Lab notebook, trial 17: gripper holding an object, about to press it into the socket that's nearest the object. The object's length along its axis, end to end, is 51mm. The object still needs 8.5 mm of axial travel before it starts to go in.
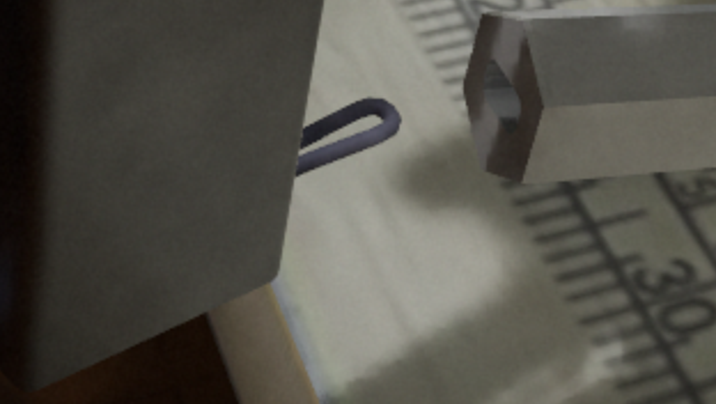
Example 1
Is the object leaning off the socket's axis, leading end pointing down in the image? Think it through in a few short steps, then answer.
Leading end at (395, 109)
10 mm back along its center line: (296, 153)
If it were straight, that would be at (279, 116)
The difference has a component of 38.0 px down in the image
At about 12.45 px/mm, that's 38.0 / 12.45 = 3.1 mm
Its tail end leans asin(3.1 / 10) = 18° that way, so its leading end points up in the image
So: no
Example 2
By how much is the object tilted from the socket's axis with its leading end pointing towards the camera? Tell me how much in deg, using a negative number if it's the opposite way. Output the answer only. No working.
-11
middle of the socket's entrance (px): (501, 96)
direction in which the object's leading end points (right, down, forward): [0.65, -0.31, 0.69]
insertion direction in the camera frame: [0.82, -0.02, 0.57]
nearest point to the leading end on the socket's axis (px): (408, 102)
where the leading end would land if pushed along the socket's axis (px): (488, 103)
